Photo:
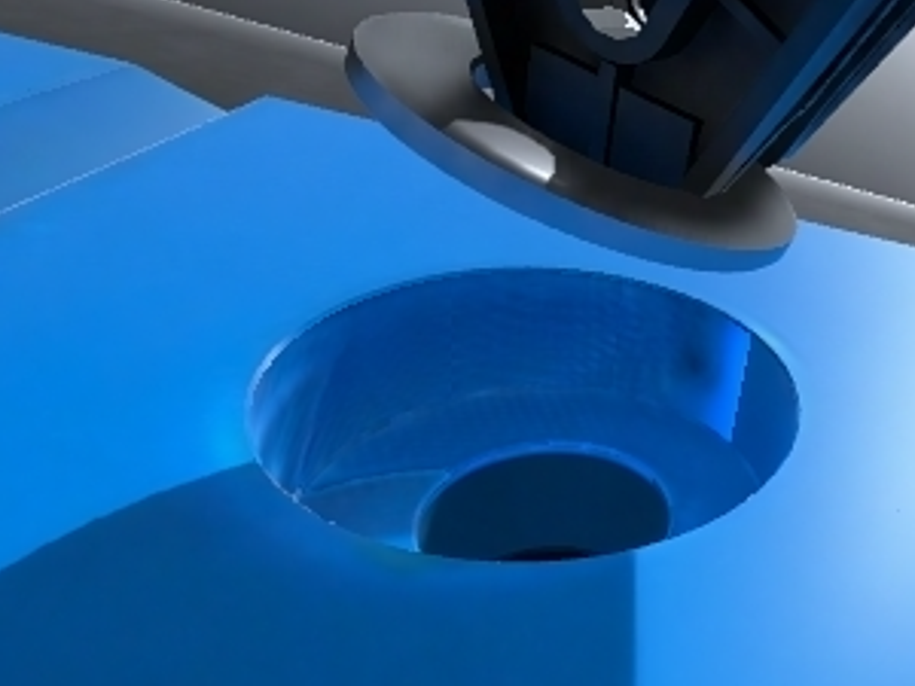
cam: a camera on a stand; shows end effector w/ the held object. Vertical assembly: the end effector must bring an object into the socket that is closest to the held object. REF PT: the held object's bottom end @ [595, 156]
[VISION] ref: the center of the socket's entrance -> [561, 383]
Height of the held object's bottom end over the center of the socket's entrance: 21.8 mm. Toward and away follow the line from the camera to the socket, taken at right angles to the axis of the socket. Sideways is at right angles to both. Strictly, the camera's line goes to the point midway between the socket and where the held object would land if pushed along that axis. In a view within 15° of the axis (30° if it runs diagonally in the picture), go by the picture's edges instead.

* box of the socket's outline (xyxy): [249, 267, 795, 558]
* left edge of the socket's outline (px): [259, 373]
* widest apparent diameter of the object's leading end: 480 px
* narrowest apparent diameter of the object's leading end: 142 px
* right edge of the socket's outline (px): [796, 392]
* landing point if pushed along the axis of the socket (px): [575, 396]
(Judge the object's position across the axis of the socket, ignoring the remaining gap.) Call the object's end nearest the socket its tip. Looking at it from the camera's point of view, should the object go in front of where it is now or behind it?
behind
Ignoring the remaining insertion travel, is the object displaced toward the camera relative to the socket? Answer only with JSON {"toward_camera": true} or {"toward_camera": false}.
{"toward_camera": true}
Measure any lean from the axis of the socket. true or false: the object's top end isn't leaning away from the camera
false
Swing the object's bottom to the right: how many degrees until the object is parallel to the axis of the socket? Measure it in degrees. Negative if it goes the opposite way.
17
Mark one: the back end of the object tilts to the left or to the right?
right
